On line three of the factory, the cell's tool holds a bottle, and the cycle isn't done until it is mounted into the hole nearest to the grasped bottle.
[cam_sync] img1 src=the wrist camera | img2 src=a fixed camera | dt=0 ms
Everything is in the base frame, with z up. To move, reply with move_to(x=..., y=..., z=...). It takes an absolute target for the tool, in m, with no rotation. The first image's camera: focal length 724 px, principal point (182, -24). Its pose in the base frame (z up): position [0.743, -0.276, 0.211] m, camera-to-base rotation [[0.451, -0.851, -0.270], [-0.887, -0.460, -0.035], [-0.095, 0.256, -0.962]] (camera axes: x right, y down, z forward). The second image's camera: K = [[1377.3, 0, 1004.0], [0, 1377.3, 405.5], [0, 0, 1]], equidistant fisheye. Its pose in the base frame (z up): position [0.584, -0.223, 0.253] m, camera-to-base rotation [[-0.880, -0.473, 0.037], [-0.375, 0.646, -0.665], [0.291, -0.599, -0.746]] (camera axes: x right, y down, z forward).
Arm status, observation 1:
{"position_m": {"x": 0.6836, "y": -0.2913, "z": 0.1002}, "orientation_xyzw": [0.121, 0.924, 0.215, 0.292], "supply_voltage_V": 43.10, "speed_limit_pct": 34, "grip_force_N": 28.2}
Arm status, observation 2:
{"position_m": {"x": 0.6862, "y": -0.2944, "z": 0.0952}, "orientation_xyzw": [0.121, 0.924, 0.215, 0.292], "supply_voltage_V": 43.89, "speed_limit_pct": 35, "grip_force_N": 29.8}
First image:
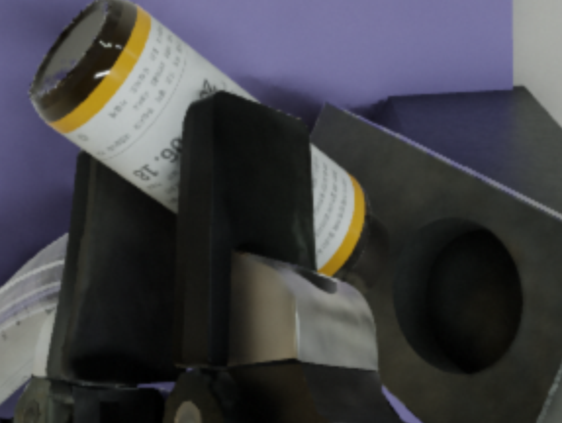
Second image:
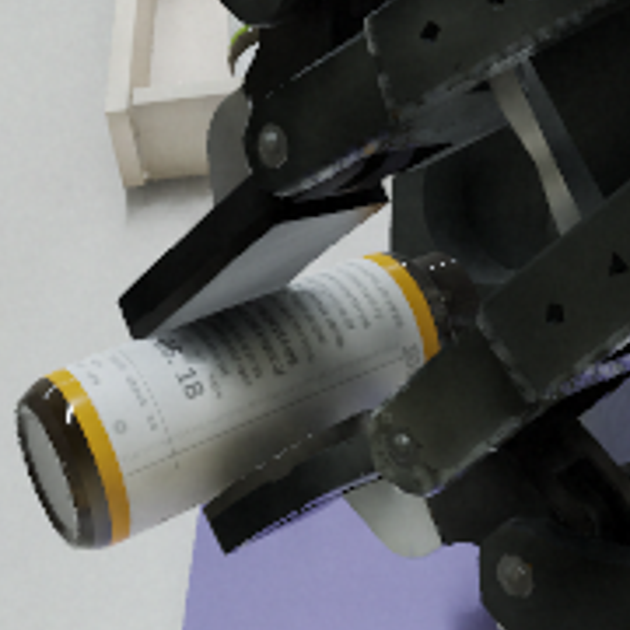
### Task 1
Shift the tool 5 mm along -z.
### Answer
move_to(x=0.6862, y=-0.2944, z=0.0902)

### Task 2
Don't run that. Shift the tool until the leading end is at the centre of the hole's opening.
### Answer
move_to(x=0.6924, y=-0.3111, z=0.1013)
